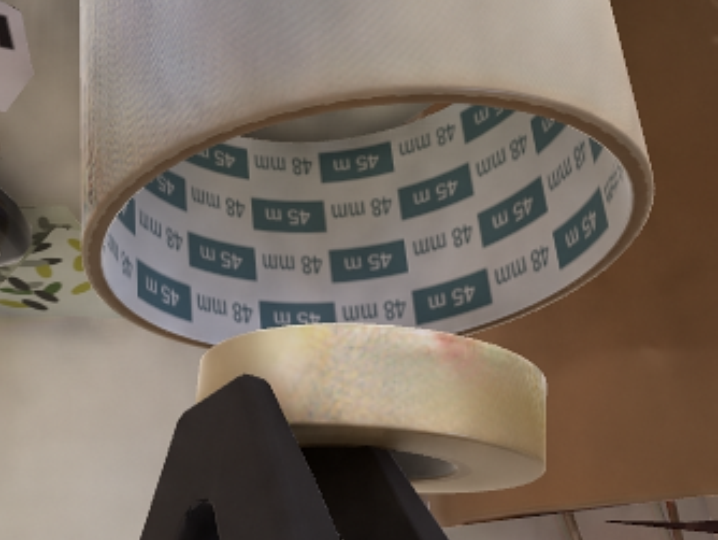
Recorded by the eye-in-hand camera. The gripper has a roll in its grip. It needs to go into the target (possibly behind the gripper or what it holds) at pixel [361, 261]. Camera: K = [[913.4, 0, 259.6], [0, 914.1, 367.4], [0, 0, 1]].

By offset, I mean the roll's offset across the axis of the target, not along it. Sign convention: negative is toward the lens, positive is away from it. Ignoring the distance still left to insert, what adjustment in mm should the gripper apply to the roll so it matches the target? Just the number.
1.6

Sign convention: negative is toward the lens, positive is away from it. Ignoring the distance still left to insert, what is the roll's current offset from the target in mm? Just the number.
-1.6

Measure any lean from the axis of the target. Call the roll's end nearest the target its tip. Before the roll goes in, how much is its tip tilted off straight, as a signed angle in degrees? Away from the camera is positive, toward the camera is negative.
-2.8°

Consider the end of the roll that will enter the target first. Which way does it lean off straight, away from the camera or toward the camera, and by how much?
Toward the camera, 2.8°
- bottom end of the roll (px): x=369, y=377
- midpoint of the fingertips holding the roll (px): x=270, y=407
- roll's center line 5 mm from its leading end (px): x=366, y=412
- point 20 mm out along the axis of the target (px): x=376, y=390

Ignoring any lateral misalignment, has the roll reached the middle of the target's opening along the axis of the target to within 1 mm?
no
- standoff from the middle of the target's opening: 18.6 mm
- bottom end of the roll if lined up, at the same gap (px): x=375, y=380
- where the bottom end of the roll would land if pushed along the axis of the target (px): x=355, y=258
